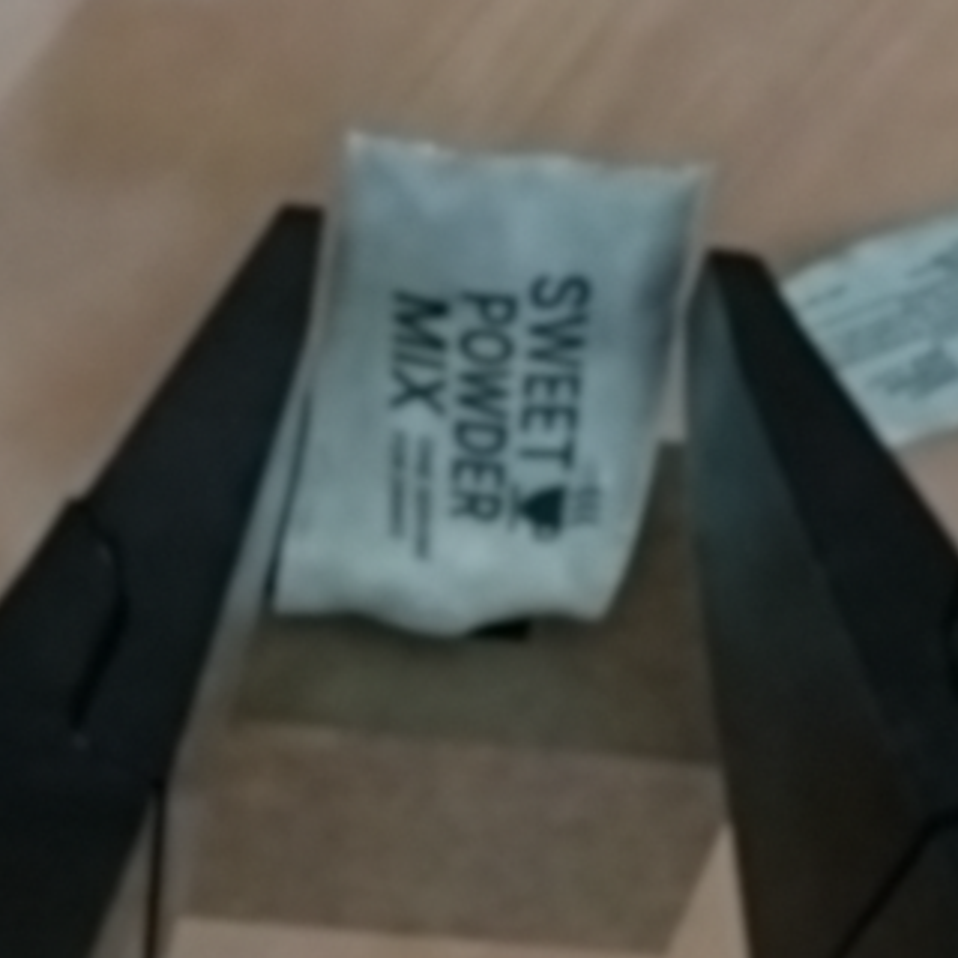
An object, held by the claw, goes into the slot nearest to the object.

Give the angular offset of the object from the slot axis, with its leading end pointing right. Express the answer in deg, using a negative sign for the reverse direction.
1.7

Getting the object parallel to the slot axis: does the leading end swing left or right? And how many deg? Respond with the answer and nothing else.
left, 1.7°

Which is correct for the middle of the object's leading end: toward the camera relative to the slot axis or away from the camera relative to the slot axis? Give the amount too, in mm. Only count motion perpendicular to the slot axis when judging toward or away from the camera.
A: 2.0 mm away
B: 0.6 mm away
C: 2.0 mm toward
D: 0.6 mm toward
C

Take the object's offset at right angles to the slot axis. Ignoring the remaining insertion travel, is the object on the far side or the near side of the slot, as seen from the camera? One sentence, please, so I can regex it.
It is on the near side.

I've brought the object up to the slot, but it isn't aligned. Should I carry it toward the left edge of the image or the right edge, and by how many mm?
The left edge, 6.2 mm
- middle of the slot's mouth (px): x=382, y=595
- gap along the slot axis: 1.4 mm
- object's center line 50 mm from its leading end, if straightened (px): x=535, y=251
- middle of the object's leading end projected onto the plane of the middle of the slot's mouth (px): x=436, y=629
